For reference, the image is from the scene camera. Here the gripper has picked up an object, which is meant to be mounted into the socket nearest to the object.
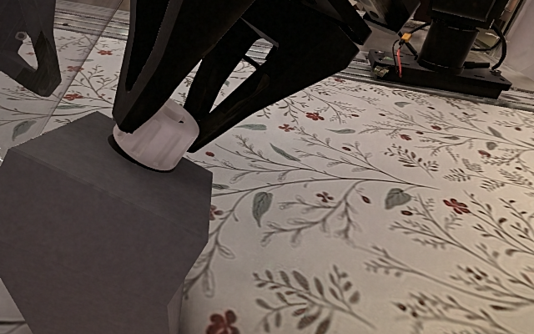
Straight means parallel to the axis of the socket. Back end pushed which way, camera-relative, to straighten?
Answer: Away from the camera.
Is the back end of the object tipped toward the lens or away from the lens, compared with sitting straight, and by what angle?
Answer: Toward the lens, 8.6°
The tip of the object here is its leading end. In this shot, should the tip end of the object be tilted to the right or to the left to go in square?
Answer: It should be tilted to the right.
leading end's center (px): (146, 146)
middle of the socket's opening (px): (143, 153)
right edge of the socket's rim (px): (175, 168)
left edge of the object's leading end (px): (114, 126)
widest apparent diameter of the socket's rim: 74 px
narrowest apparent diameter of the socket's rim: 24 px
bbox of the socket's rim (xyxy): [107, 134, 175, 173]
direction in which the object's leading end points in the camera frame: [-0.64, 0.71, 0.30]
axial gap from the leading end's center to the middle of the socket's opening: 3.2 mm
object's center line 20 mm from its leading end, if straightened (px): (169, 104)
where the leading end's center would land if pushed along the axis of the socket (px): (142, 152)
